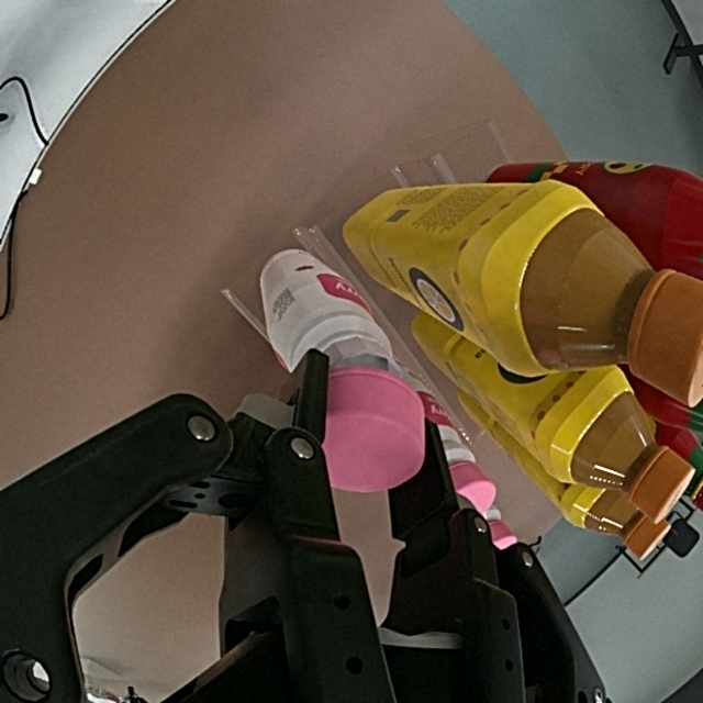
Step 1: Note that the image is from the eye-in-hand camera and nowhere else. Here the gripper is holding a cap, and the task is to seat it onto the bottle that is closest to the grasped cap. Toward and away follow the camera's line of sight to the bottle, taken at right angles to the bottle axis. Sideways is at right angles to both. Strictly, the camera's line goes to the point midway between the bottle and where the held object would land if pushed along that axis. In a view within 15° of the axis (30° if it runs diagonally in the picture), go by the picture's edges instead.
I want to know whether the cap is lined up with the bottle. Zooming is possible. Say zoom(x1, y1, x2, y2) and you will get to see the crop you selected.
zoom(210, 330, 410, 530)
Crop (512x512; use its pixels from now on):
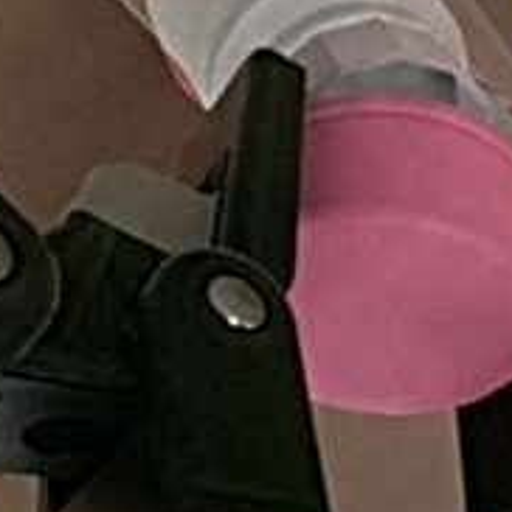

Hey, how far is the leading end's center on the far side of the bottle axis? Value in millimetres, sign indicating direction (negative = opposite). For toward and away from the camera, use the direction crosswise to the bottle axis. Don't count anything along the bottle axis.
-2

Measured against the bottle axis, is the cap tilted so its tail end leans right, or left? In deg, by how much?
26° left

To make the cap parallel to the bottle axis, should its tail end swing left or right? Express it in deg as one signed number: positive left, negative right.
-26

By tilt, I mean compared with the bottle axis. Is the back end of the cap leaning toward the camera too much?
No

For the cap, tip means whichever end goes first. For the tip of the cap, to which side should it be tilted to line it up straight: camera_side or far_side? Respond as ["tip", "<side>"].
["tip", "far_side"]
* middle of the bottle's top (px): (387, 163)
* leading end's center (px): (390, 209)
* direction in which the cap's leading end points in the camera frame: [0.11, -0.60, 0.79]
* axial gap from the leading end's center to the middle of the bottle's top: 11 mm
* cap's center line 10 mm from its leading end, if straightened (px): (415, 254)
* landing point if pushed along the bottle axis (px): (364, 165)
